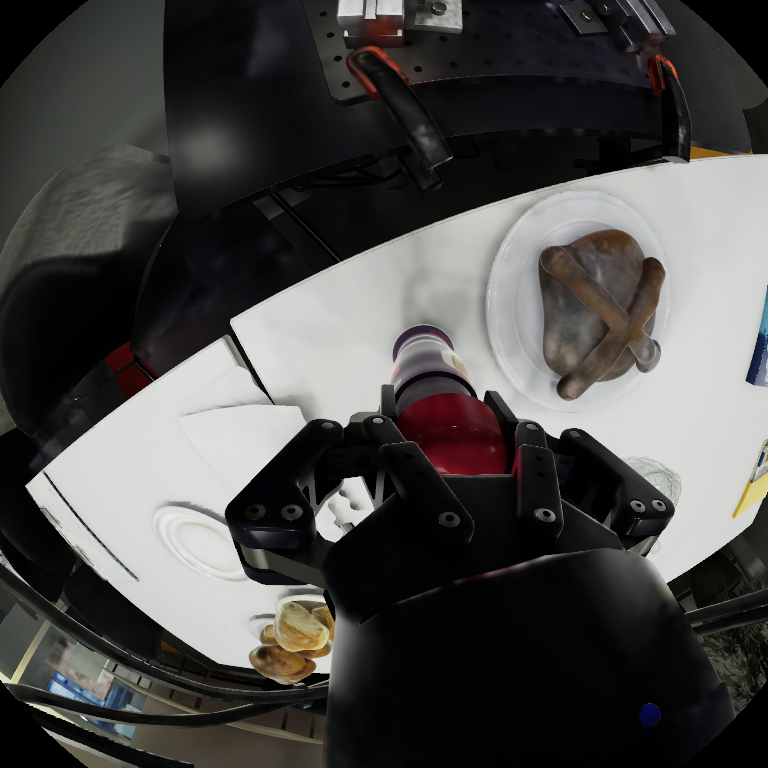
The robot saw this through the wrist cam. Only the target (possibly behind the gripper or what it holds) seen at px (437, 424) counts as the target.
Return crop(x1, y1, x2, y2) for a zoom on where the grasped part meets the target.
crop(360, 340, 520, 500)
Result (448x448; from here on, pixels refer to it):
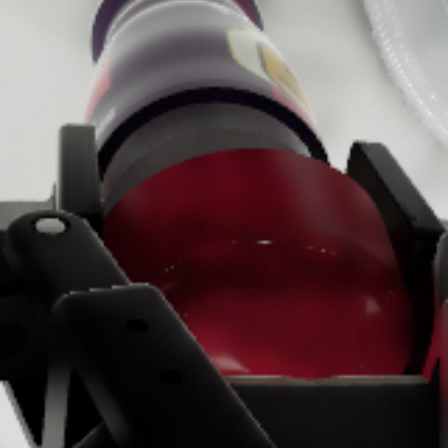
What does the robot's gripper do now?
Swing the grasped part's tail end 8° closer to the camera, pivoting on its leading end. Move the grasped part 2.2 mm left. Then guide it straight on.
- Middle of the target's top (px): [216, 236]
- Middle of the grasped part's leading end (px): [237, 275]
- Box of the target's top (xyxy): [99, 129, 330, 330]
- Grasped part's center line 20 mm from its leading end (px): [253, 363]
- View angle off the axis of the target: 31°
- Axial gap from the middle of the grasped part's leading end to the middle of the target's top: 14.0 mm
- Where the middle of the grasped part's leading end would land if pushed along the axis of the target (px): [228, 232]
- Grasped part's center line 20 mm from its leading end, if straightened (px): [252, 349]
